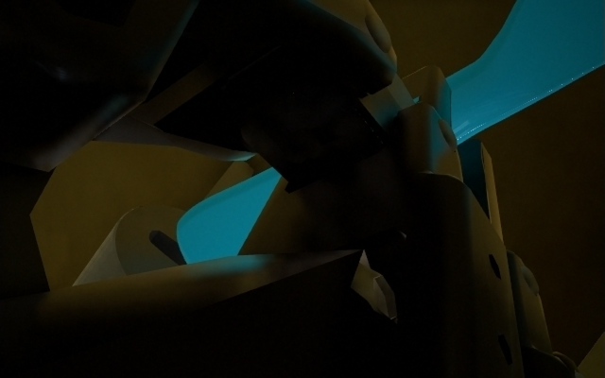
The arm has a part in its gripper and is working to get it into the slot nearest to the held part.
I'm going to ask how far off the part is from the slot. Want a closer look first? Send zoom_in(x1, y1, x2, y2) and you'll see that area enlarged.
zoom_in(110, 170, 280, 340)
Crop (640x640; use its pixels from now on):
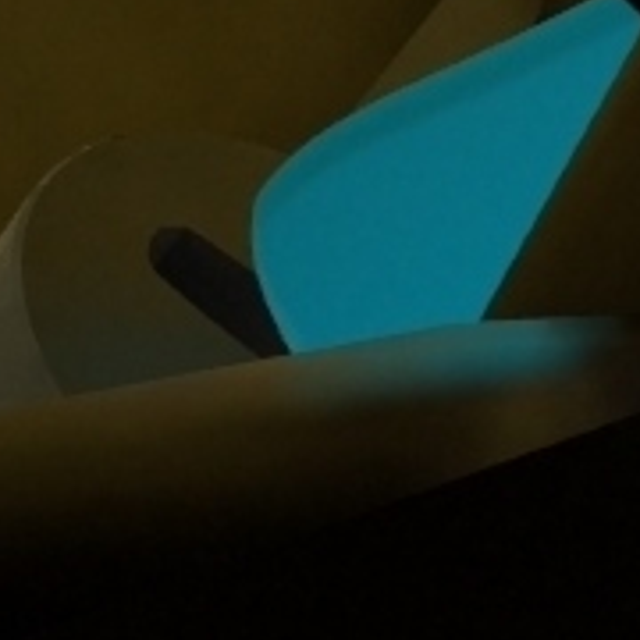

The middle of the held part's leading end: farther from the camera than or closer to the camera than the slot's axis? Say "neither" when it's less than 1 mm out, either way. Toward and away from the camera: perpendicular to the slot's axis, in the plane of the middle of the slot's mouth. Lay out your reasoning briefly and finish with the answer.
Leading end at (304, 343), slot at (306, 348)
Gap along the axis ≈ 1.7 mm
Pushed straight in, it lands at (293, 357)
Its miss has a component of 14.8 px closer to the camera
Scale that way ≈ 8.1 px/mm
Offset = 14.8 / 8.1 = 1.8 mm
Answer: closer

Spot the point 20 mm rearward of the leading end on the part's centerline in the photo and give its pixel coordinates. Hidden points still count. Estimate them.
(511, 227)

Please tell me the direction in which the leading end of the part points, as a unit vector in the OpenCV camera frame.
[-0.82, 0.47, 0.34]

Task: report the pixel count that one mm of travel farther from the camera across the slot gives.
8.0

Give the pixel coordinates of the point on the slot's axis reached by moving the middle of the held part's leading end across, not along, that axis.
(317, 334)
